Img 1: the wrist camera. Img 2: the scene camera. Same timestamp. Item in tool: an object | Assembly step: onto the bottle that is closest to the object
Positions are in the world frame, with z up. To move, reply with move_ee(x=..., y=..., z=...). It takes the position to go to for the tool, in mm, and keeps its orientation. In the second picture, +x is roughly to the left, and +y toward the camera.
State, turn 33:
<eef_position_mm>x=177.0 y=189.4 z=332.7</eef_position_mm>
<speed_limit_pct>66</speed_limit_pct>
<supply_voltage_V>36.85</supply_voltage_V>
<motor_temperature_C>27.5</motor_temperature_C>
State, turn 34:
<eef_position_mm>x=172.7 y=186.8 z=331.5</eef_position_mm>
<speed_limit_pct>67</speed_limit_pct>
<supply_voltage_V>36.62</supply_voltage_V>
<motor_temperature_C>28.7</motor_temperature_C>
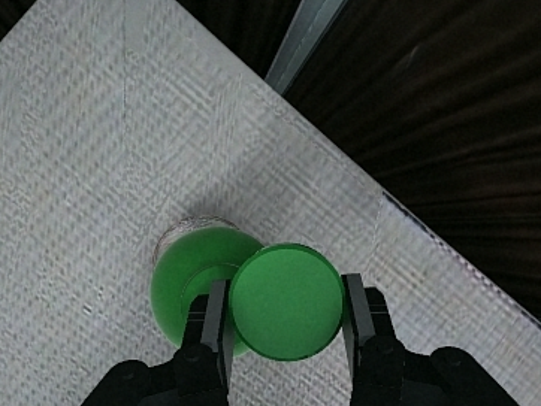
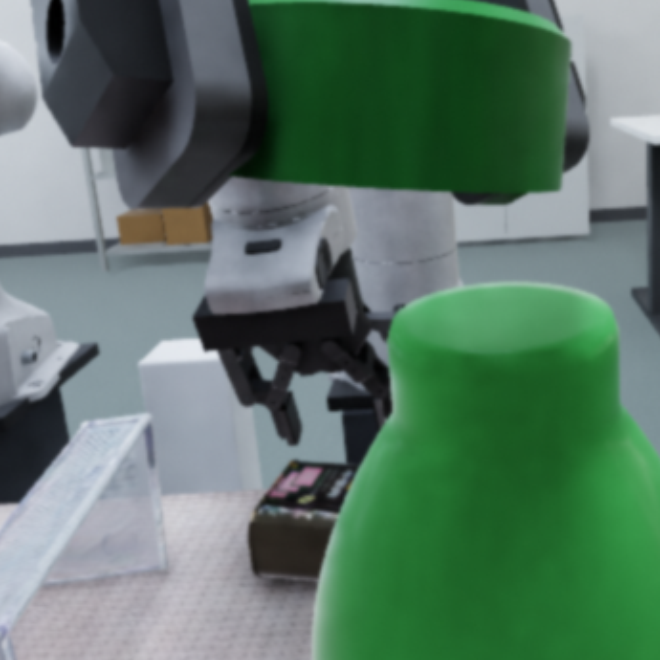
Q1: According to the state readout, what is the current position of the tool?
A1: x=172.7 y=186.8 z=331.5
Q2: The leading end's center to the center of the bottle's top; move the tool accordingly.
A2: move_ee(x=161.8, y=166.6, z=307.2)
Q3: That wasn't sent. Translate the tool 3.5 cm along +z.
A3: move_ee(x=172.7, y=186.8, z=366.5)
